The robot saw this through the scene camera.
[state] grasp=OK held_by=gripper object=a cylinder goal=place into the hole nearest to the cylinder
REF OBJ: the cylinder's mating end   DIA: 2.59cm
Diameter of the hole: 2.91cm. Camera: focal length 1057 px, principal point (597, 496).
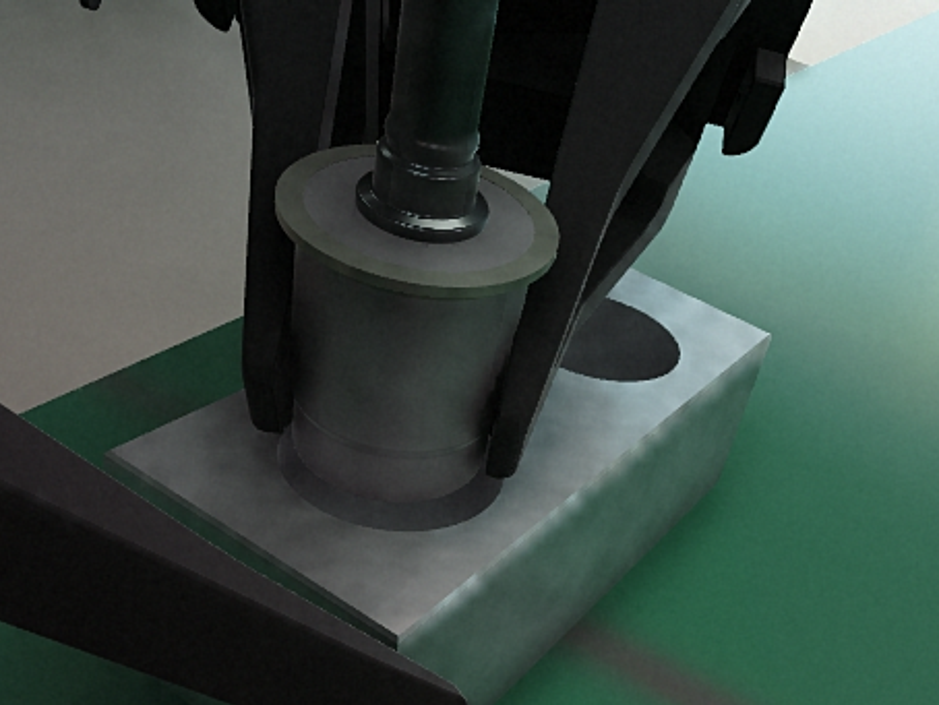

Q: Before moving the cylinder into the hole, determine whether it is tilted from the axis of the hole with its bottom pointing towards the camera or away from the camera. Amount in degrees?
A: 4.3 degrees away

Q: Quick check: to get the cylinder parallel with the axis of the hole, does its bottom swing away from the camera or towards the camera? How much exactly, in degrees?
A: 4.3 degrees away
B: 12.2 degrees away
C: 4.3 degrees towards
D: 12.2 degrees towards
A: C
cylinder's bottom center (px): (390, 438)
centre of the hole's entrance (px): (393, 458)
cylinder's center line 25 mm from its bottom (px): (413, 270)
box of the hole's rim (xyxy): [276, 396, 503, 531]
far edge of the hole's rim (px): (401, 398)
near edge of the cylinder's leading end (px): (381, 502)
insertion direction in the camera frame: [-0.23, 0.78, 0.59]
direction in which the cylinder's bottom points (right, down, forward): [-0.23, 0.73, 0.64]
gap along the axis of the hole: 3.1 mm
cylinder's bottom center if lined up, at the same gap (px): (396, 439)
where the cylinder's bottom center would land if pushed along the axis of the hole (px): (387, 458)
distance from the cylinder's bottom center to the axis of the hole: 0.7 mm
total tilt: 4.3 degrees
